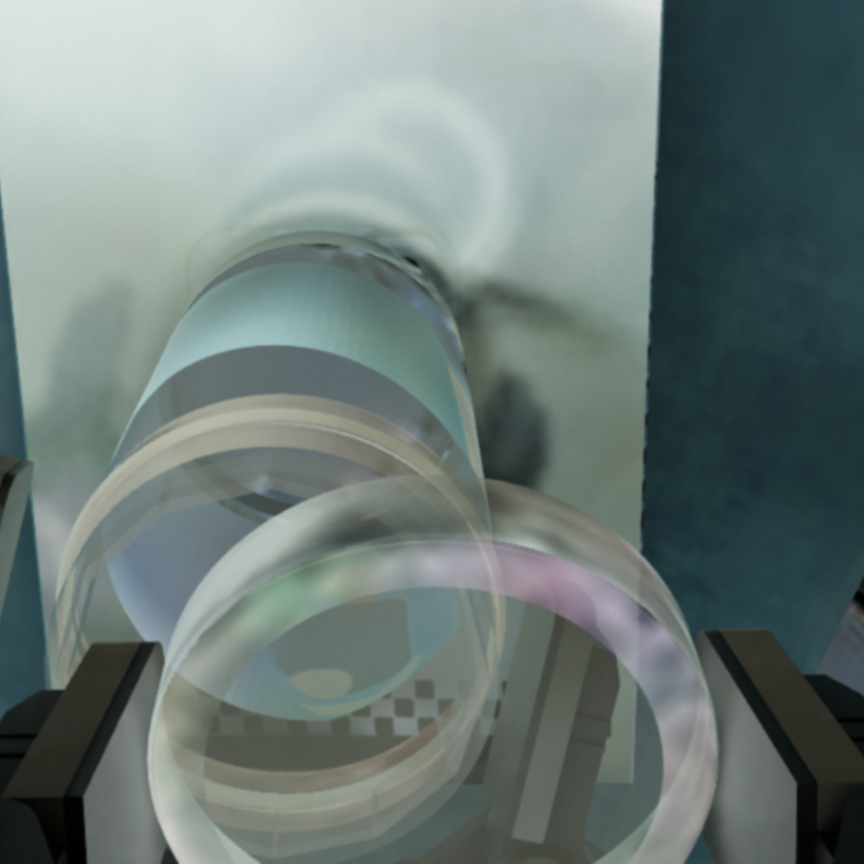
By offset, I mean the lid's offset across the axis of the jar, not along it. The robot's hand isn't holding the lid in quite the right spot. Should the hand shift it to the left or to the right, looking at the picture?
It should shift it to the left.
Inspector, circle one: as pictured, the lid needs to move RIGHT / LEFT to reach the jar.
Left
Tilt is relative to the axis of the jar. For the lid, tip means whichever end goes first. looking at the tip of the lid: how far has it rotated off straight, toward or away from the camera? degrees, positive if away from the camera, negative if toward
-5°
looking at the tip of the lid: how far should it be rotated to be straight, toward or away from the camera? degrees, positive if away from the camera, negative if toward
+5°
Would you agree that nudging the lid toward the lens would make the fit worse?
Yes
